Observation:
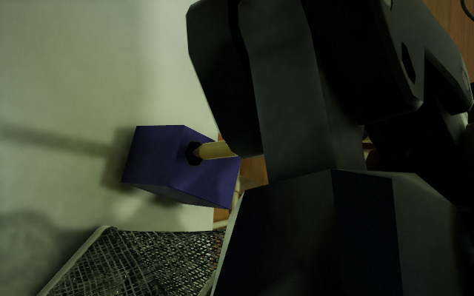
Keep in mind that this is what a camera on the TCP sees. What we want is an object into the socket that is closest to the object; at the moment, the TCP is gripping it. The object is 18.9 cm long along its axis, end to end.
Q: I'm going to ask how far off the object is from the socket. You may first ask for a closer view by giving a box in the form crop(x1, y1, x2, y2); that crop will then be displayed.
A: crop(150, 110, 250, 210)
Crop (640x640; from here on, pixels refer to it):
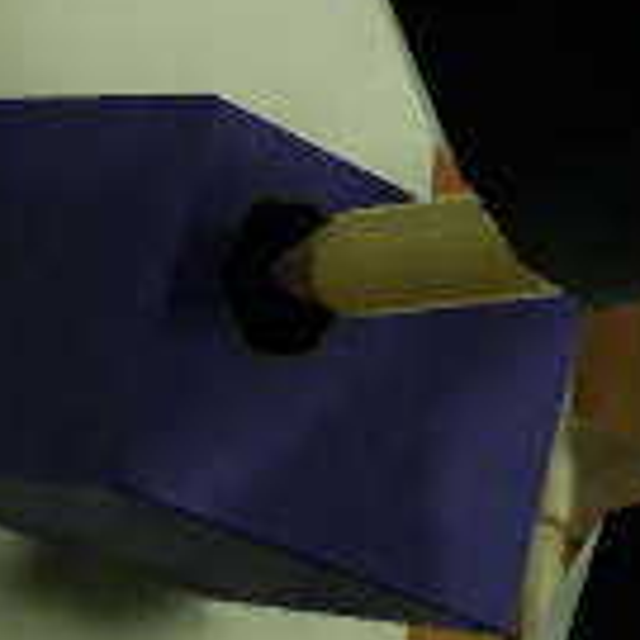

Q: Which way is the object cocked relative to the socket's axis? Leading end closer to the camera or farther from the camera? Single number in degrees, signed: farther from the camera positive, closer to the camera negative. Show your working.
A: If it were straight, the object would be seen about 43° from end-on
It's seen about 36° from end-on
Its tail end leans 43 - 36 = 7° closer to the camera, so its leading end points farther from the camera
Answer: +7

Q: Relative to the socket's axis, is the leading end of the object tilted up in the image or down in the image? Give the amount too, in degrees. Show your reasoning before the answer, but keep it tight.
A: Leading end at (265, 276)
20 mm back along its center line: (428, 255)
If it were straight, that would be at (455, 282)
The difference has a component of 26.1 px up in the image
At about 13.8 px/mm, that's 26.1 / 13.8 = 1.9 mm
Its tail end leans asin(1.9 / 20) = 5° that way, so its leading end points down in the image
Answer: Down, 5 degrees

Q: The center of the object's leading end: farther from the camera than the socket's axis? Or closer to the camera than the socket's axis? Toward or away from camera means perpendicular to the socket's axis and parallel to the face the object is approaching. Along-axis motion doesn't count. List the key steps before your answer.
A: Leading end at (265, 276), socket at (285, 278)
Gap along the axis ≈ 0.9 mm
Pushed straight in, it lands at (257, 276)
Its miss has a component of 27.6 px closer to the camera
Scale that way ≈ 9.43 px/mm
Offset = 27.6 / 9.43 = 2.9 mm
Answer: Closer

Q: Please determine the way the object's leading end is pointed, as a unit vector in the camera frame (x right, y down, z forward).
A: [-0.65, 0.08, 0.75]

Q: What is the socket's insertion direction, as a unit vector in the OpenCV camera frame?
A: [-0.75, -0.01, 0.67]

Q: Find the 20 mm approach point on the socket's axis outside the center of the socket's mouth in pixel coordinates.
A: (473, 283)
